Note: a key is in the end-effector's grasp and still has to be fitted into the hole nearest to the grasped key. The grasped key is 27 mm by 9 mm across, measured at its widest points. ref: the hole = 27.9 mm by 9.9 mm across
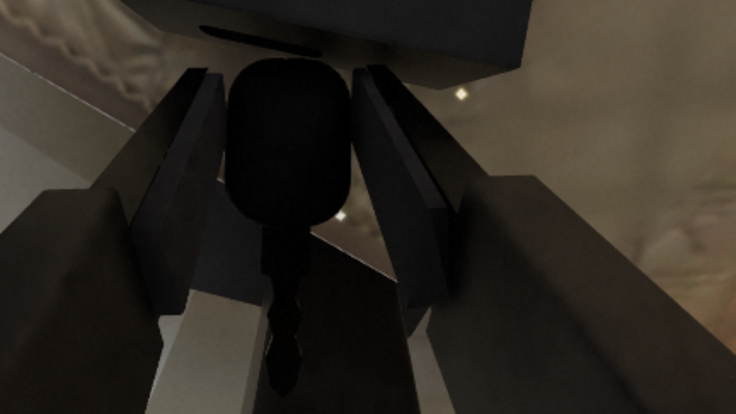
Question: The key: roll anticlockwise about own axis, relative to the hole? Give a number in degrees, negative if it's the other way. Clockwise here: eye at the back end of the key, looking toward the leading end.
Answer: +1

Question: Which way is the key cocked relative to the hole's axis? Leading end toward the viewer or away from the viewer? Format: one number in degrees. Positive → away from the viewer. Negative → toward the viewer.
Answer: +6

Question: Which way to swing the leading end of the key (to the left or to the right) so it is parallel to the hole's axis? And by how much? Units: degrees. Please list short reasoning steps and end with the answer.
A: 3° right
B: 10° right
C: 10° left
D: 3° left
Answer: Leading end at [290, 59]
50 mm back along its center line: [284, 296]
If it were straight, that would be at [242, 283]
The difference has a component of 41.2 px to the right
At about 4.72 px/mm, that's 41.2 / 4.72 = 8.7 mm
Its back end leans asin(8.7 / 50) = 10° that way, so its leading end points to the left
So: B

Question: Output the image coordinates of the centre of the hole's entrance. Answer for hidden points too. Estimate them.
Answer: [261, 42]

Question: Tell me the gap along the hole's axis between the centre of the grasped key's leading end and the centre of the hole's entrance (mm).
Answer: 2.5 mm

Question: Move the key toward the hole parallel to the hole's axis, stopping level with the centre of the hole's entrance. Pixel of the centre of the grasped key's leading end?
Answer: [293, 49]

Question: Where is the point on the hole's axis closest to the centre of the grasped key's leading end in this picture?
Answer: [258, 53]

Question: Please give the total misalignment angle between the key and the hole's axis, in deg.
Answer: 12°
